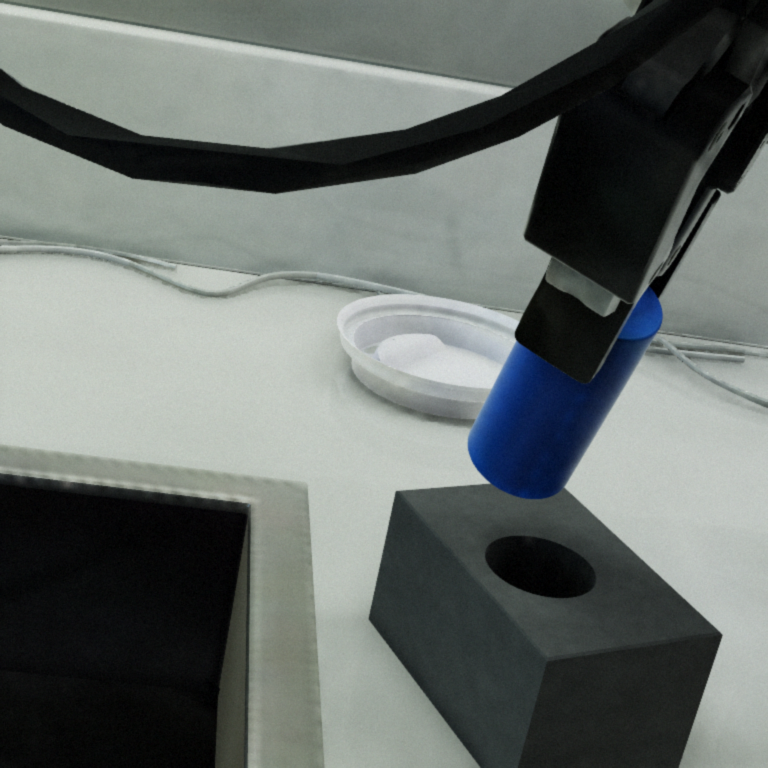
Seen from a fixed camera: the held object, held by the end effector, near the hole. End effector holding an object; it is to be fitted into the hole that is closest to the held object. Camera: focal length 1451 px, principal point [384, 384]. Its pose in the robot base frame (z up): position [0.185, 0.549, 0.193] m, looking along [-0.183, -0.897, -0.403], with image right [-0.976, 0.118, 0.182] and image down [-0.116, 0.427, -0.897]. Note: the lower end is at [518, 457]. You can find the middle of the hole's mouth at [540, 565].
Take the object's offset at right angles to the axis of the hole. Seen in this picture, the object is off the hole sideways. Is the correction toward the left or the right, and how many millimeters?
Toward the right, 13.1 mm

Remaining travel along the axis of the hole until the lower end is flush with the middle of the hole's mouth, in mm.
23.8 mm

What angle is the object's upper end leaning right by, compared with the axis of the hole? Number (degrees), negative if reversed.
11

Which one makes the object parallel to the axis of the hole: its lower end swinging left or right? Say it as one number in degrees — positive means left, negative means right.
-11

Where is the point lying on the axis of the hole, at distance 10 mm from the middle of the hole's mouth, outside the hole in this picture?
[549, 534]

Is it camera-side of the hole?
No.

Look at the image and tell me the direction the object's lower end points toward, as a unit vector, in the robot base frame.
[0.09, -0.36, -0.93]

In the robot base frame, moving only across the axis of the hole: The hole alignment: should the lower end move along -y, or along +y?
+y

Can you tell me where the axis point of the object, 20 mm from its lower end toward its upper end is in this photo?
[545, 408]

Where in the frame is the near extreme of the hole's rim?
[534, 594]

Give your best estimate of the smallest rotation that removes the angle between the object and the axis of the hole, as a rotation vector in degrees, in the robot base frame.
[21, 5, 0]

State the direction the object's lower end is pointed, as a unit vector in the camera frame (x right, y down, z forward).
[-0.29, 0.67, 0.68]

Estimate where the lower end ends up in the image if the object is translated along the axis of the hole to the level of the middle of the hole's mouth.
[499, 532]

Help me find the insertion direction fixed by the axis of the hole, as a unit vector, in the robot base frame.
[0.00, 0.00, -1.00]

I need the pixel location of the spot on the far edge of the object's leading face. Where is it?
[531, 422]

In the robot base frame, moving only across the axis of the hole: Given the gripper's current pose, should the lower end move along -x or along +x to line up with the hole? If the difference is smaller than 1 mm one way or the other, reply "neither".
-x

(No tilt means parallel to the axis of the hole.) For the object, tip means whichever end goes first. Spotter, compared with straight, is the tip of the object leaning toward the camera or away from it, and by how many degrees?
Away from the camera, 19°

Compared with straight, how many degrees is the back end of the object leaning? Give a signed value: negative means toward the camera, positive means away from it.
-19°

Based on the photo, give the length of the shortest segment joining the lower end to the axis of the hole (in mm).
17.9
